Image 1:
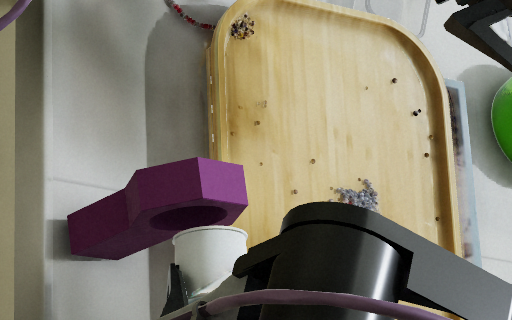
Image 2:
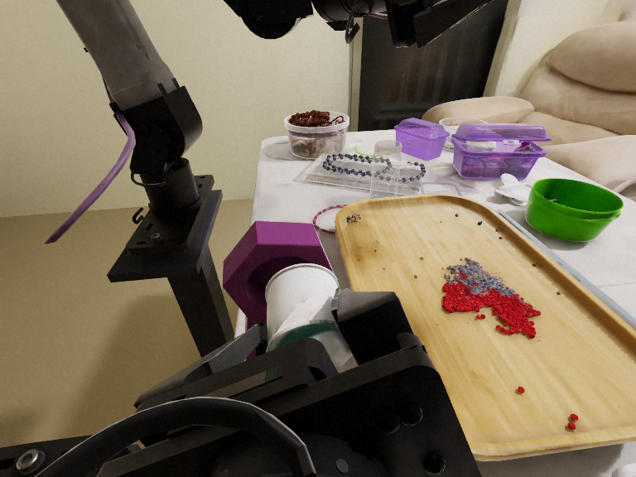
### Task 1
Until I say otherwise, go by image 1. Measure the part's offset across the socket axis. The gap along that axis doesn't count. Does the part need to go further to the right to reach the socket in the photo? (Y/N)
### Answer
N

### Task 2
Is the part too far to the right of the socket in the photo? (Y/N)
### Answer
Y

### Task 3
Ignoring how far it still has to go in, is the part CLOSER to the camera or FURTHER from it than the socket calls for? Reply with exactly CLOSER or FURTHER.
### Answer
FURTHER

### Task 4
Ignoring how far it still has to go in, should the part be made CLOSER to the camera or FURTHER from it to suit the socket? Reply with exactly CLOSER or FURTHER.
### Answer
CLOSER

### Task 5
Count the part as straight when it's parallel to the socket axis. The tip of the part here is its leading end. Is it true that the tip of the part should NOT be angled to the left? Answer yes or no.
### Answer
no

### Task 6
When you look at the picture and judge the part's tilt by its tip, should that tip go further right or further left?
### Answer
The tip should go further left.

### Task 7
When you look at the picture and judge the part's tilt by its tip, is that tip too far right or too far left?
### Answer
The tip is too far right.
